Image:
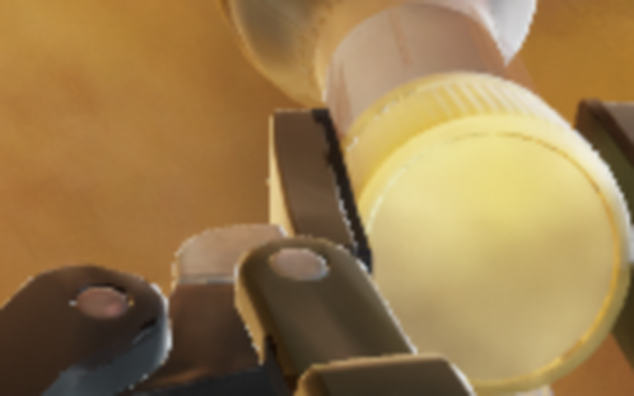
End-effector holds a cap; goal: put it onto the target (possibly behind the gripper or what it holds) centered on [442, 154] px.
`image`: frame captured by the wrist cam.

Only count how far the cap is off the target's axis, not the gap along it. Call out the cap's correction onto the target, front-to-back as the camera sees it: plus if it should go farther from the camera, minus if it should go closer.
-2.9 mm
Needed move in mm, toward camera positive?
2.9 mm
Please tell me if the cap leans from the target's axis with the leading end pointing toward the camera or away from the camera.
away
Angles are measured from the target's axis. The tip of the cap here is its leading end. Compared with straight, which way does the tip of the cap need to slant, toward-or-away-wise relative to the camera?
Toward the camera
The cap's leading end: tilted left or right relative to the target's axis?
left
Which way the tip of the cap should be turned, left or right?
It should be turned to the right.
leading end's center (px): (455, 206)
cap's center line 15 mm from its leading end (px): (481, 246)
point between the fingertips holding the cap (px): (446, 175)
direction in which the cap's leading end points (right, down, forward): [0.02, -0.11, 0.99]
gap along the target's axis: 7.0 mm
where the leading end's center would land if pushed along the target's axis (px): (445, 173)
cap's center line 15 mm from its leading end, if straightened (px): (481, 284)
